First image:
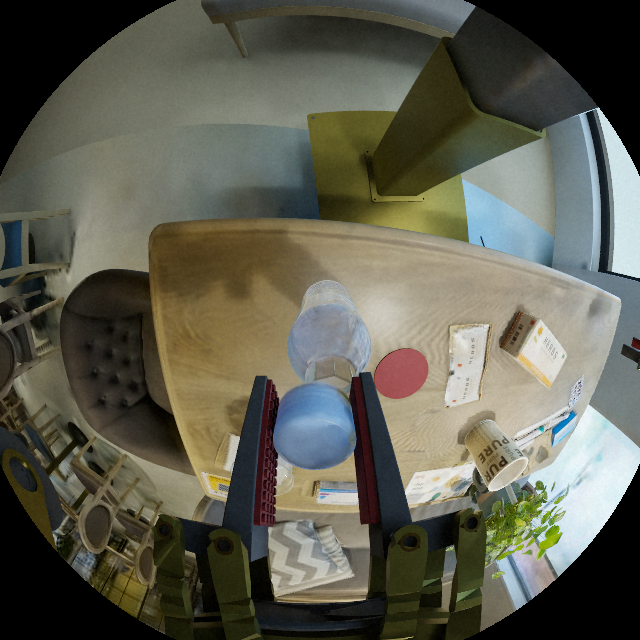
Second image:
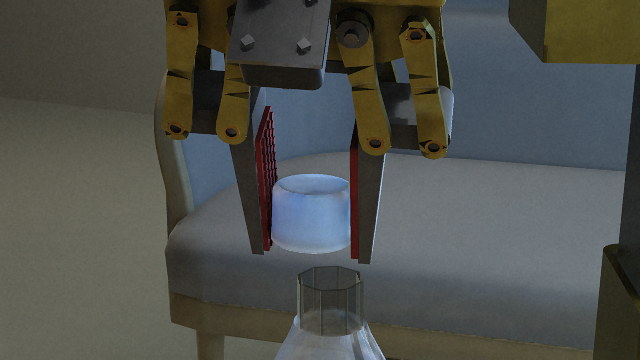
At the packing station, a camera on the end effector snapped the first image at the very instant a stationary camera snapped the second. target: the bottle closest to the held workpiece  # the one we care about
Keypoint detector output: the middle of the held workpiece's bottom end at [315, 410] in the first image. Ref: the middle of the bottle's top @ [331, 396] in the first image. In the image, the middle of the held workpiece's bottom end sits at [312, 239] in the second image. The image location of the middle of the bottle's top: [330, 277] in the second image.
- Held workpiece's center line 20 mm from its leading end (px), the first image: [314, 442]
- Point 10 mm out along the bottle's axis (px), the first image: [331, 408]
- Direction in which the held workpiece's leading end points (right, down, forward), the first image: [0.00, -0.28, 0.96]
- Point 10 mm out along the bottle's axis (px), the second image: [330, 253]
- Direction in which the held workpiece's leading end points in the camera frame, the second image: [-0.02, 0.95, 0.30]
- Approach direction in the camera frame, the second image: [-0.01, 0.95, 0.30]
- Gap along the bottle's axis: 14.4 mm
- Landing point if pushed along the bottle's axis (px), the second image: [312, 274]
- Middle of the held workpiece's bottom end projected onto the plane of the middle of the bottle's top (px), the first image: [316, 392]
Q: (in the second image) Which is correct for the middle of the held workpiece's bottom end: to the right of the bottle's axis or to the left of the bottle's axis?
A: Left
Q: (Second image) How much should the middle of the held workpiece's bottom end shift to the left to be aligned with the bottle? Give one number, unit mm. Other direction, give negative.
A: -7.0
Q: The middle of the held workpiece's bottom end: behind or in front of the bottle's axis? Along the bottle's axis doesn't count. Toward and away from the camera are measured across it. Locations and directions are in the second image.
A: Behind
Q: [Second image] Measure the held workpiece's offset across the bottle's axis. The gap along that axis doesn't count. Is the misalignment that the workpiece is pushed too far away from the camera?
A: Yes
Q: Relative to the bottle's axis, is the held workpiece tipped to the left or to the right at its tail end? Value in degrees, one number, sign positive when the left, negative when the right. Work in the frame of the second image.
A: -1
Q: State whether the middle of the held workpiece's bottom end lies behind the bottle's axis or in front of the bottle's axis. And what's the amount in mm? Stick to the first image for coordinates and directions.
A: In front, 2.5 mm
